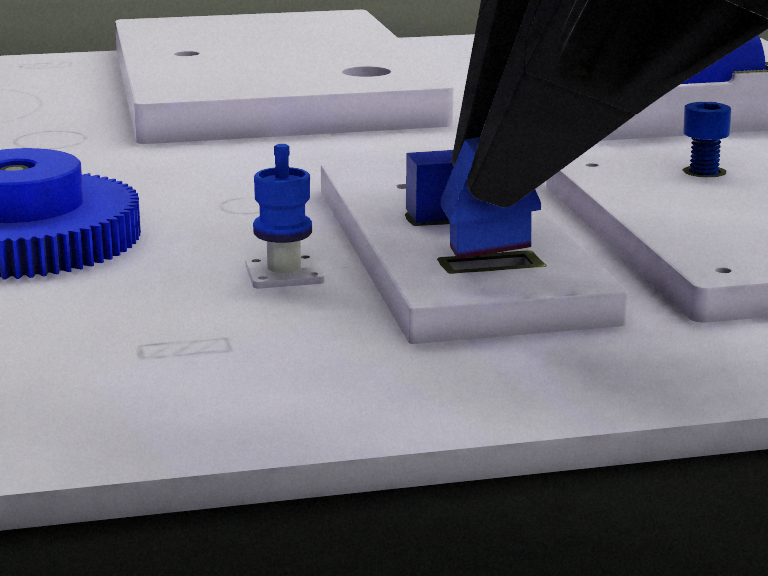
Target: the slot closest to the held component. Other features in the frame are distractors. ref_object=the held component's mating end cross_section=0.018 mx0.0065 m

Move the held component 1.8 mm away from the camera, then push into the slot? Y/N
No. Swing the held component's top 9 degrees away from the camera, pivoting on its lower end. Roll it 3 degrees clockwise, as seen from its top. Then make that move, and slide it straight in.
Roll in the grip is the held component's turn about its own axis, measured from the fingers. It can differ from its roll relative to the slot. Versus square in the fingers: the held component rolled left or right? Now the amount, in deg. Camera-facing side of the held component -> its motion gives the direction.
right, 2 degrees
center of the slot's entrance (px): (489, 261)
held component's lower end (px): (490, 246)
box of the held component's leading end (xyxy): [449, 234, 531, 259]
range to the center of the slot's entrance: 34.9 cm
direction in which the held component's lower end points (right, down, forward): [0.04, 0.86, 0.50]
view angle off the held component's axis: 61 degrees
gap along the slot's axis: 4.3 mm
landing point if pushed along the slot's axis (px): (490, 264)
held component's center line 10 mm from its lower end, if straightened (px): (491, 205)
